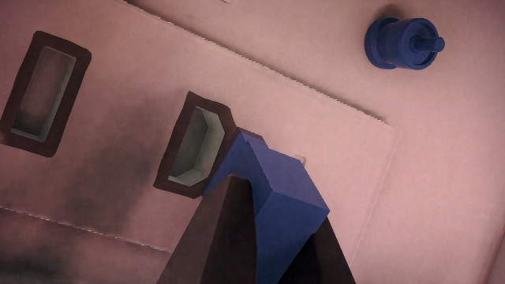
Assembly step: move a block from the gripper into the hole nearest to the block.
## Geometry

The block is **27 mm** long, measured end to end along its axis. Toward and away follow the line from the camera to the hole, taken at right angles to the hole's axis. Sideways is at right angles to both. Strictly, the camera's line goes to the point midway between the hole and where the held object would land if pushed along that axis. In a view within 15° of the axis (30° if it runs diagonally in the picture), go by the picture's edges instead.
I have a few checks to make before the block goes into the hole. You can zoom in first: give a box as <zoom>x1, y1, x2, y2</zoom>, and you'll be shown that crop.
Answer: <zoom>100, 44, 340, 284</zoom>
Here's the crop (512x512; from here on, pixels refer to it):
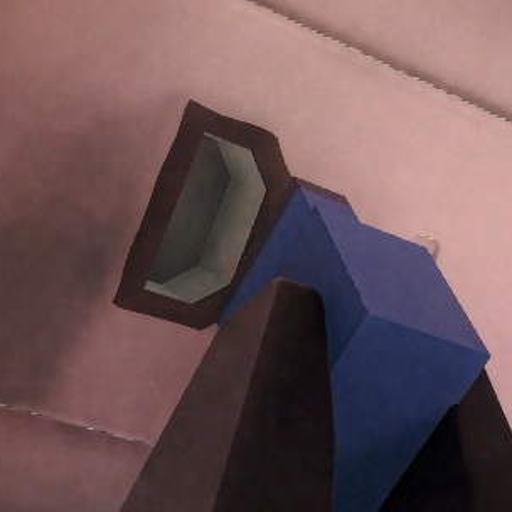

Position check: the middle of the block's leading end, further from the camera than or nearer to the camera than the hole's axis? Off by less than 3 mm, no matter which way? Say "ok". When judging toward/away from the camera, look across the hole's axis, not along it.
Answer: ok

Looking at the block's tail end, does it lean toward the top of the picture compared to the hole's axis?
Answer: No

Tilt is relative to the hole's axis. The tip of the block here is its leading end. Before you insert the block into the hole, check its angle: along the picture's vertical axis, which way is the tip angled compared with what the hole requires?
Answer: Up
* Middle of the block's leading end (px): (287, 258)
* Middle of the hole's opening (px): (213, 224)
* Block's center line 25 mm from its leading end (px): (357, 420)
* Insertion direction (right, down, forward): [-0.44, -0.15, 0.89]
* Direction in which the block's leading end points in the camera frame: [-0.26, -0.50, 0.83]
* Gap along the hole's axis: 0.0188 m
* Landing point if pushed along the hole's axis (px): (217, 226)
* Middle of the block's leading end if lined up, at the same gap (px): (282, 256)
